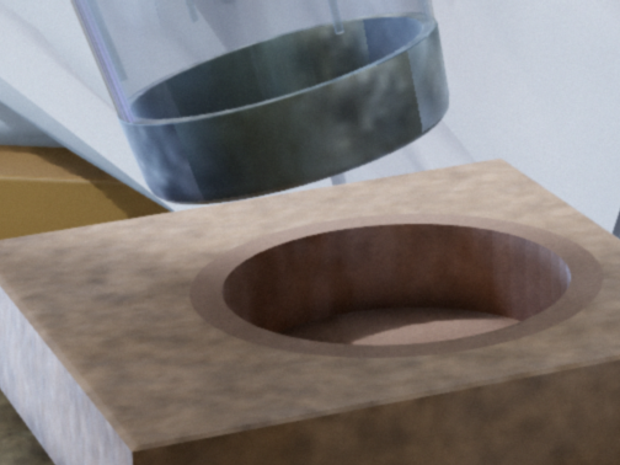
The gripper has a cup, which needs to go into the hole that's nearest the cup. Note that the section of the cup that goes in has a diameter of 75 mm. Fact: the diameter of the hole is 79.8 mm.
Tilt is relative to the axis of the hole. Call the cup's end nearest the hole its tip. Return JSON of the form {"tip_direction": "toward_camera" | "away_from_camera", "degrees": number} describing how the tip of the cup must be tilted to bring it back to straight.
{"tip_direction": "away_from_camera", "degrees": 4}
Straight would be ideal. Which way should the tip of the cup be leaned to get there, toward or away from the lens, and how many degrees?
Away from the lens, 4°
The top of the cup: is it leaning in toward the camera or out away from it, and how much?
Out away from the camera, 4 degrees
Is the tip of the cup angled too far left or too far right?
Too far right
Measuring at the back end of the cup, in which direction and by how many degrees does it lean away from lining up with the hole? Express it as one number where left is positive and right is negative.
+13°
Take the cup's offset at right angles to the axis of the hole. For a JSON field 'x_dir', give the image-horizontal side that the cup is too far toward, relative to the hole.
left
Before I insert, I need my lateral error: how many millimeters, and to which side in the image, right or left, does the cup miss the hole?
20 mm, left
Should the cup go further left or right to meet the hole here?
right
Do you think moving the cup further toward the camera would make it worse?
No
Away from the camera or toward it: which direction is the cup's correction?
Toward the camera.
